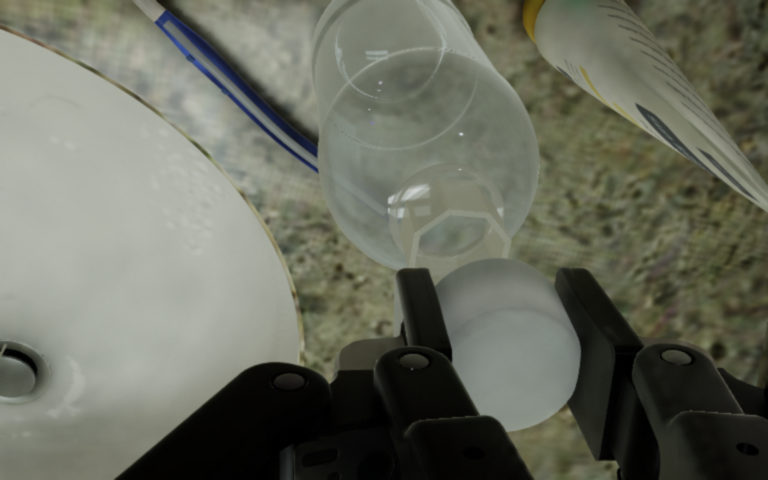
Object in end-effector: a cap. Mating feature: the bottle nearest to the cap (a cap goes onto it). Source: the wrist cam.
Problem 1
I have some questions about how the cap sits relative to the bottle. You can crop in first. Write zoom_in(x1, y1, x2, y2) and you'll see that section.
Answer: zoom_in(330, 170, 580, 420)
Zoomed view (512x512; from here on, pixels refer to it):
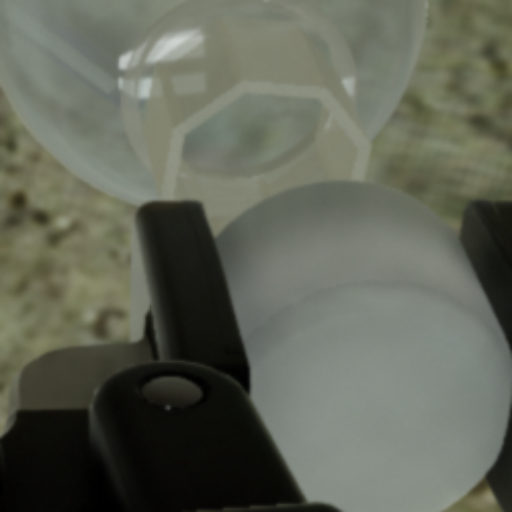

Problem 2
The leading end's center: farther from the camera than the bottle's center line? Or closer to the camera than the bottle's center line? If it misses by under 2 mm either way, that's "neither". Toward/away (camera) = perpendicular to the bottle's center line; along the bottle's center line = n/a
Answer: Farther

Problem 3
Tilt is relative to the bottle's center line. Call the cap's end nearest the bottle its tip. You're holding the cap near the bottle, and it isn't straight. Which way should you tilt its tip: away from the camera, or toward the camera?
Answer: toward

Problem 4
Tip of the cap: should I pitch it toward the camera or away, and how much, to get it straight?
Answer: Toward, 3.9°

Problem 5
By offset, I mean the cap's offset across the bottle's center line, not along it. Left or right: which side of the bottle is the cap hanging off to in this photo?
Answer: right

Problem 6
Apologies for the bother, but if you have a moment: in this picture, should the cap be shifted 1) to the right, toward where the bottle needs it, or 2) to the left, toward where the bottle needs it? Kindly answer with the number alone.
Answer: 2

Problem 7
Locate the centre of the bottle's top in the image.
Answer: (265,174)

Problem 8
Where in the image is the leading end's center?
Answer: (328,309)

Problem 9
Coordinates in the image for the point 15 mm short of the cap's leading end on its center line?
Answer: (358,394)

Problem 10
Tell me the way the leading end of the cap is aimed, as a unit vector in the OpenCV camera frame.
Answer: [-0.06, -0.43, 0.90]

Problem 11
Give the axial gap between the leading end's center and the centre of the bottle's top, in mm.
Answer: 20.6 mm

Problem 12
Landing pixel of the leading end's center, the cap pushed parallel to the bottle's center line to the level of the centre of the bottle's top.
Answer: (291,201)

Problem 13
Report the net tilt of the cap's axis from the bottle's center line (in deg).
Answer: 3.9°
